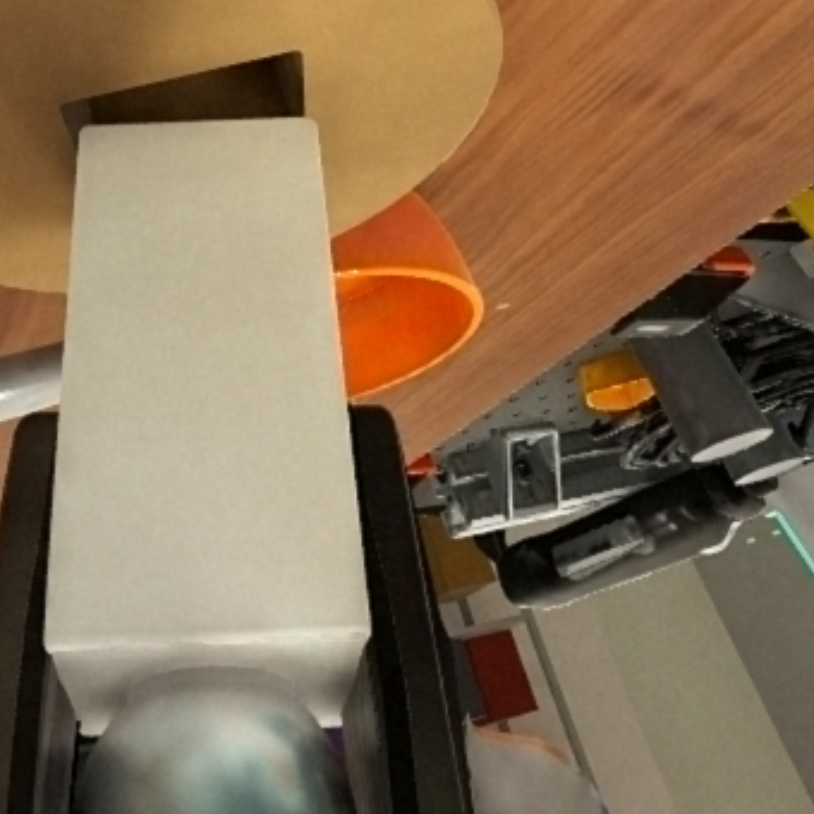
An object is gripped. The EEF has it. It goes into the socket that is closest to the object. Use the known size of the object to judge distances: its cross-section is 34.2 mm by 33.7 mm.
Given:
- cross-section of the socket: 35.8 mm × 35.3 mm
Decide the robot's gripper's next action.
Tilt the object's back end 9° right and 9° farther from the camera, pivoting on its leading end. Turn it 5° counterclockwise, as seen from its back end. Shift the object 1 mm right and 4 mm closer to the camera. Then push it straight in.

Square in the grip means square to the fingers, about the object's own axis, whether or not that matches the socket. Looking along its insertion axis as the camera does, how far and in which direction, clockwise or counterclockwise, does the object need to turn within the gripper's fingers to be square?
It needs to turn 2° clockwise in the fingers.

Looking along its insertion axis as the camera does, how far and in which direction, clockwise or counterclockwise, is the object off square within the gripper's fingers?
It's 2° counterclockwise off square in the fingers.
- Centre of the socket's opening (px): (195, 143)
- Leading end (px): (201, 194)
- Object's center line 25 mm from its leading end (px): (205, 359)
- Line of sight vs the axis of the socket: 59°
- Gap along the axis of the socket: 6 mm
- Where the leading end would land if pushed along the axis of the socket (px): (194, 157)
